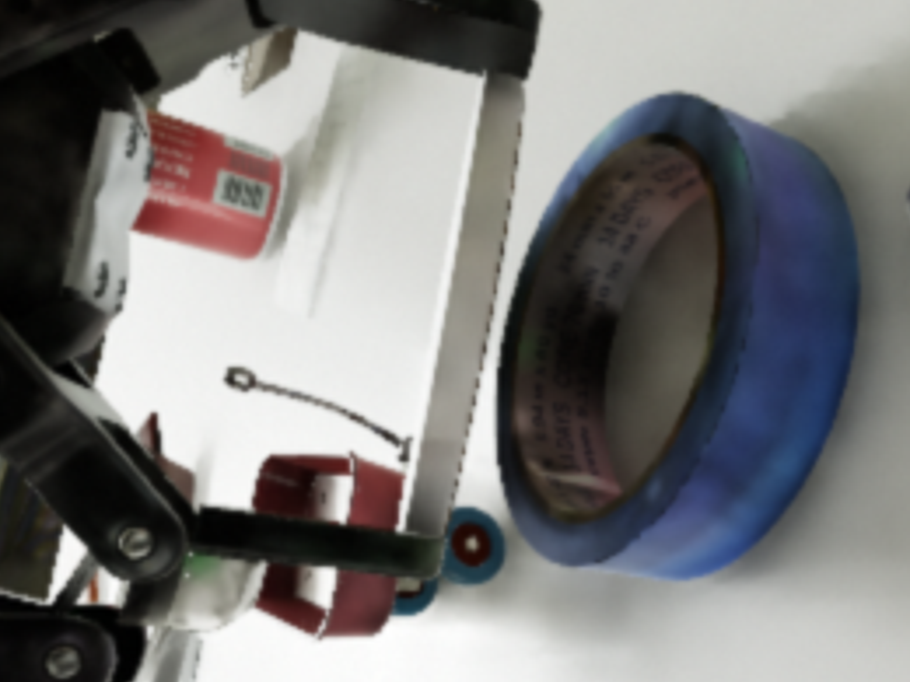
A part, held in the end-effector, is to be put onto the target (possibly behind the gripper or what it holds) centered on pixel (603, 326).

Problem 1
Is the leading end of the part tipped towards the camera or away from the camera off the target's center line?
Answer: Towards
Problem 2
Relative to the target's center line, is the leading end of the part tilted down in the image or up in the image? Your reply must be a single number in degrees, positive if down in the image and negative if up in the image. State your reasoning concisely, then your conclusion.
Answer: Leading end at (474, 329)
10 mm back along its center line: (425, 320)
If it were straight, that would be at (429, 317)
The difference has a component of 4.0 px down in the image
At about 4.98 px/mm, that's 4.0 / 4.98 = 0.8 mm
Its back end leans asin(0.8 / 10) = 5° that way, so its leading end points up in the image
So: -5
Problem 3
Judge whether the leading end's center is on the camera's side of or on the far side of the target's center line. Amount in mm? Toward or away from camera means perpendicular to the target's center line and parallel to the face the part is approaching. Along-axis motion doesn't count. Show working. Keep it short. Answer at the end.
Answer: Leading end at (474, 329), target at (603, 326)
Gap along the axis ≈ 20.8 mm
Pushed straight on, it lands at (562, 353)
Its miss has a component of 32.3 px away from the camera
Scale that way ≈ 2.27 px/mm
Offset = 32.3 / 2.27 = 14.2 mm
So: Far side, 14.2 mm
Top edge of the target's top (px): (669, 90)
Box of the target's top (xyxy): [492, 93, 757, 565]
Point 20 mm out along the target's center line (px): (515, 301)
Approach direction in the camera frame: [0.83, 0.20, 0.52]
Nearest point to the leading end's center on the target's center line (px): (512, 300)
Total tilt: 20°
